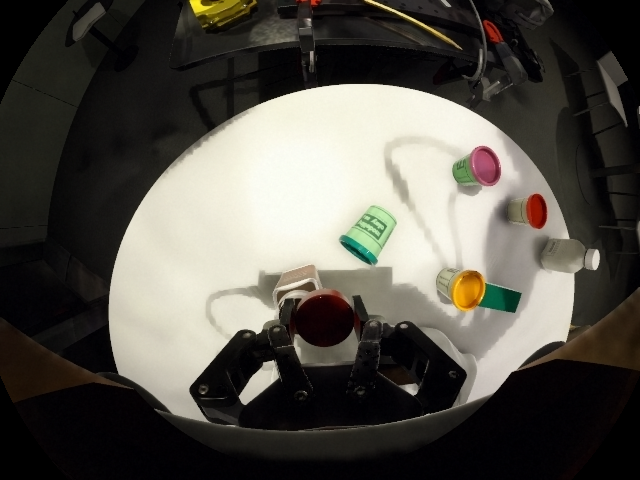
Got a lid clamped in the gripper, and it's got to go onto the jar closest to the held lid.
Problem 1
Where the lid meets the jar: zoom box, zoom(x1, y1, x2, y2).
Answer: zoom(220, 230, 370, 380)
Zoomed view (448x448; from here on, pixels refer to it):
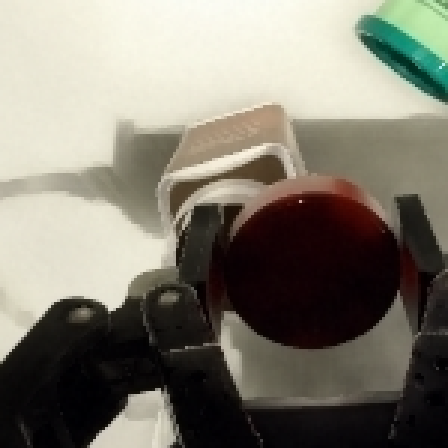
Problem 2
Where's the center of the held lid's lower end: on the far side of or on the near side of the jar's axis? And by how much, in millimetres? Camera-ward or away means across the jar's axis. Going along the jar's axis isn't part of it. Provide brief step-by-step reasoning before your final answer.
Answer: Leading end at (311, 253), jar at (235, 260)
Gap along the axis ≈ 4.3 mm
Pushed straight on, it lands at (310, 247)
Its miss has a component of 14.0 px to the near side
Scale that way ≈ 3.39 px/mm
Offset = 14.0 / 3.39 = 4.1 mm
So: Near side, 4.1 mm
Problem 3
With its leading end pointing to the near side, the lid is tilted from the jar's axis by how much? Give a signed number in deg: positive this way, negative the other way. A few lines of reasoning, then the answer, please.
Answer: If it were straight, the lid would be seen about 22° from end-on
It's seen about 23° from end-on
Its back end leans 23 - 22 = 1° to the far side, so its leading end points to the near side
So: +1
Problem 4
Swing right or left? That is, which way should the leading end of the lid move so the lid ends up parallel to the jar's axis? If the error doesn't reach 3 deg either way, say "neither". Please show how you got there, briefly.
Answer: Leading end at (311, 253)
10 mm back along its center line: (312, 268)
If it were straight, that would be at (313, 268)
The difference has a component of 0.6 px left
At about 4.0 px/mm, that's 0.6 / 4.0 = 0.2 mm
Its back end leans asin(0.2 / 10) = 1° that way, so its leading end points right
So: neither
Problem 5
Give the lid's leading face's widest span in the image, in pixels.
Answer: 168 px
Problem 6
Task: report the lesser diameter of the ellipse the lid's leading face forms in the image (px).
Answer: 149 px
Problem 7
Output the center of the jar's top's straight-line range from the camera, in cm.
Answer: 19.7 cm
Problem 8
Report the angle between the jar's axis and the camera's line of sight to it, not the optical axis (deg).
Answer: 23 deg
